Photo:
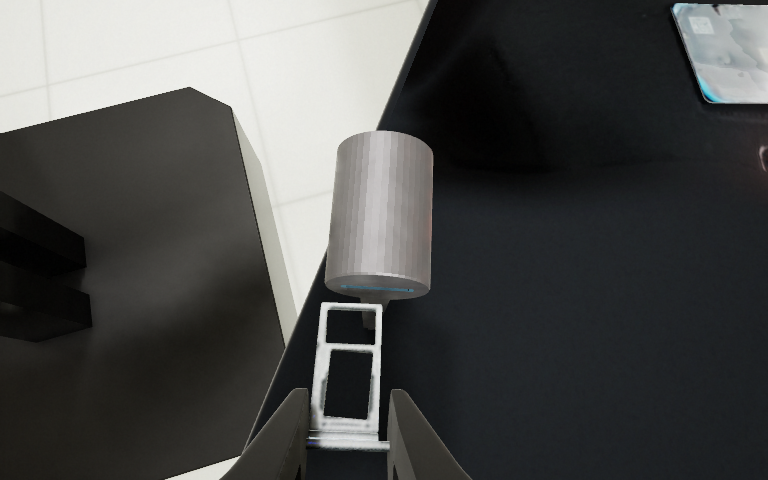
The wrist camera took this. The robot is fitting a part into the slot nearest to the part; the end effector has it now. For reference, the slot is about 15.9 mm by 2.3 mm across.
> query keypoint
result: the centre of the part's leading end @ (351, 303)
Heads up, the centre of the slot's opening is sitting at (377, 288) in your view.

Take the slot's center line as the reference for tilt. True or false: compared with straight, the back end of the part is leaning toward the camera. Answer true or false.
true

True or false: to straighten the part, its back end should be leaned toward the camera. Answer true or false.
false

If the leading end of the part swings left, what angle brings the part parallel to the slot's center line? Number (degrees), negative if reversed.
-1

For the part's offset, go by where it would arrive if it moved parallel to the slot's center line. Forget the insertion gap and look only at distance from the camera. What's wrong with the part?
Too close to the camera.

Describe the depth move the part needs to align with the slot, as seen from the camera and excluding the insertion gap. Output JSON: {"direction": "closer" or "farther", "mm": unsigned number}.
{"direction": "farther", "mm": 3}

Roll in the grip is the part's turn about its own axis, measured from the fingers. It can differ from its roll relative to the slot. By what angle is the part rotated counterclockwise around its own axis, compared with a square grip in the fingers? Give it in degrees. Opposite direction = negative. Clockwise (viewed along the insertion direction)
0

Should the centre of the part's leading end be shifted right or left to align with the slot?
Right
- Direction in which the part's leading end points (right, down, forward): [0.02, -0.89, 0.45]
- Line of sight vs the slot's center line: 77°
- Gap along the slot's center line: 5 mm
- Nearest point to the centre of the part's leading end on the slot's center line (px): (376, 307)
